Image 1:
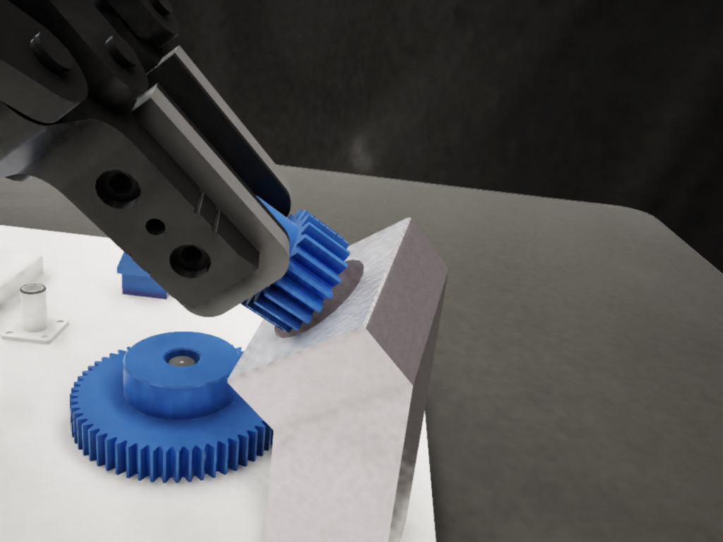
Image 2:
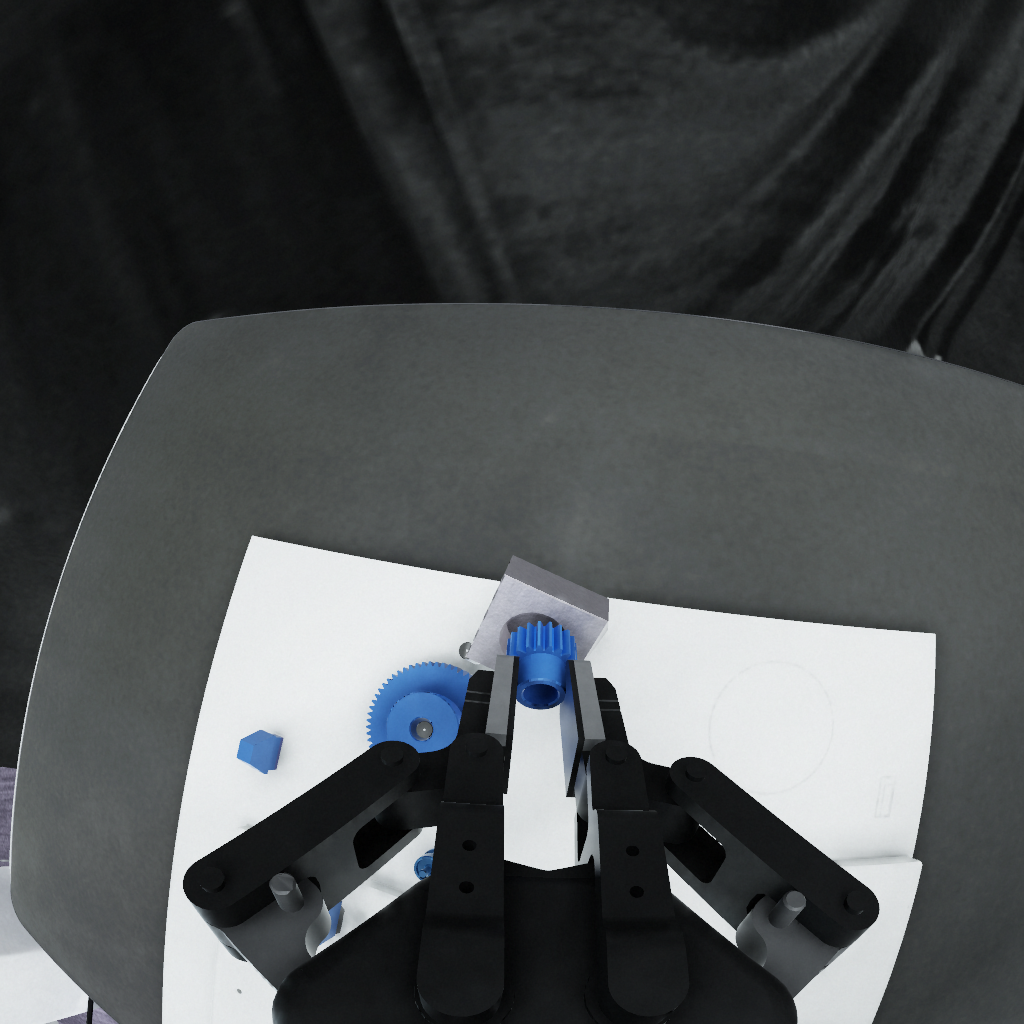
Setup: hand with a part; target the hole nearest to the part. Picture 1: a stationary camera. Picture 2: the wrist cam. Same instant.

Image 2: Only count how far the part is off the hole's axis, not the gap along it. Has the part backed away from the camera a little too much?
No
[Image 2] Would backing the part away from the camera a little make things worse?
No
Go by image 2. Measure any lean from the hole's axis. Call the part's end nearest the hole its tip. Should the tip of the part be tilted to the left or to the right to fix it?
The tip should be tilted to the right.
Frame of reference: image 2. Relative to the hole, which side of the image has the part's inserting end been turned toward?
Left
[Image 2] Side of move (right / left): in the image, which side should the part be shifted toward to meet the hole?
Left
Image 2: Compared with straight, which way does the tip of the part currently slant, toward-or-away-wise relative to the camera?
Toward the camera
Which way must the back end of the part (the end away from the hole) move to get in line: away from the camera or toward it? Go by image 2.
Toward it
